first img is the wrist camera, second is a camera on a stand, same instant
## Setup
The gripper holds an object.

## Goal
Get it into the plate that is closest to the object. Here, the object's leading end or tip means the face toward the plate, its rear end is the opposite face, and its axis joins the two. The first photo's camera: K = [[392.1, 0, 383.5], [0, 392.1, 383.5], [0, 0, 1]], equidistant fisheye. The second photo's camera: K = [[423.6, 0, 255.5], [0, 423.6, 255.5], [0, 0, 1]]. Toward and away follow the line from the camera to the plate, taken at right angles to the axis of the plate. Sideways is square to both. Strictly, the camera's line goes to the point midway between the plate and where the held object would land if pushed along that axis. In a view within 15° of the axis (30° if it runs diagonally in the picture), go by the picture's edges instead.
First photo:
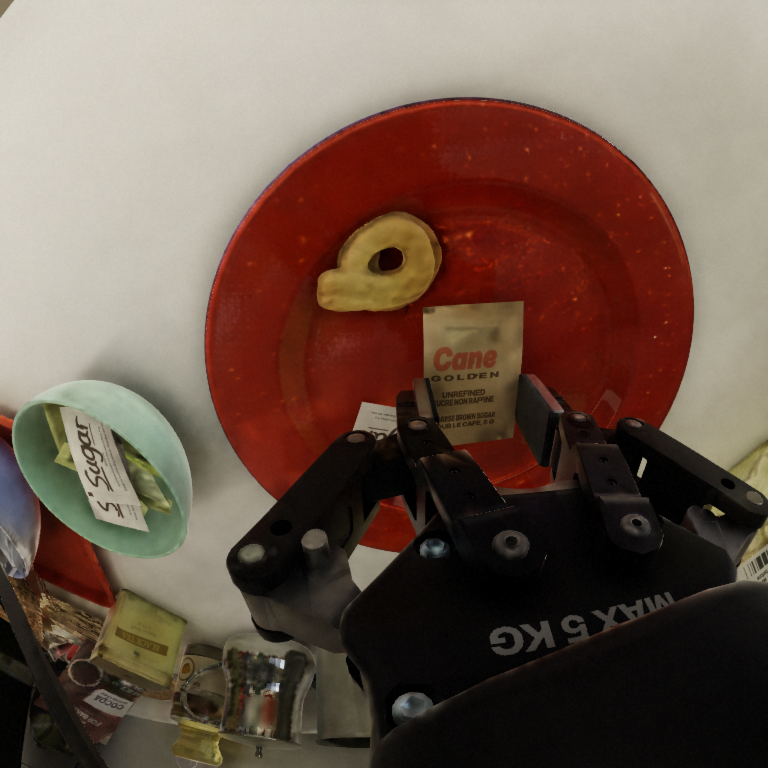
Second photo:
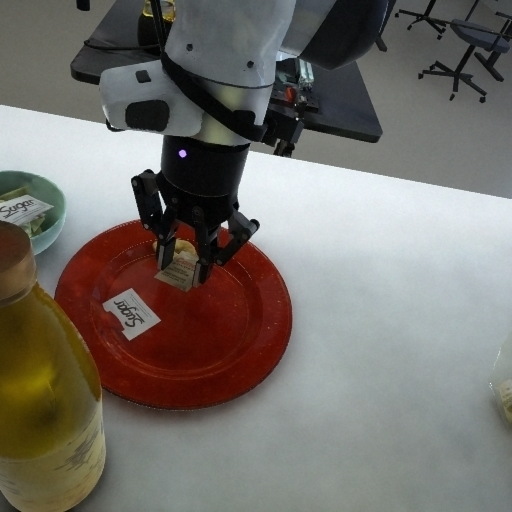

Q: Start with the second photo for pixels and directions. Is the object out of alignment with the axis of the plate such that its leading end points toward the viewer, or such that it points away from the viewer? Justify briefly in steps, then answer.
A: If it were straight, the object would be seen about 40° from end-on
It's seen about 49° from end-on
Its rear end leans 49 - 40 = 9° away from the viewer, so its leading end points toward the viewer
=> Toward

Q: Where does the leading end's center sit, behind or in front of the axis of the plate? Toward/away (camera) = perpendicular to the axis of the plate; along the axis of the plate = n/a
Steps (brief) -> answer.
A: The second photo: leading end at (185, 270), plate at (180, 296)
The first photo: leading end at (472, 377), plate at (478, 393)
Let g be the gap along the axis, d the offset away from the second photo's camera, and s the offset to the right in the second photo
s ≈ 0.2 mm
In the second photo it looks 30.0 mm out along the axis: 0.6 g + 0.8 d = 30.0
In the first photo it looks -6.8 mm out along the axis: 0.58 g - 0.82 d + 0.01 s = -6.8
Solving: g = 20.0 mm, d = 22.5 mm
=> Behind
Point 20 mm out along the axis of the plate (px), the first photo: (489, 417)
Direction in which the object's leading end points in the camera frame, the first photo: [0.03, -0.39, 0.92]
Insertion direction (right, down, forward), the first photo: [-0.04, -0.50, 0.86]
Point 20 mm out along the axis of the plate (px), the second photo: (182, 285)
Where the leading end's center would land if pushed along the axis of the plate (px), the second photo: (183, 281)
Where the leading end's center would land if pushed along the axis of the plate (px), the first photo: (462, 355)
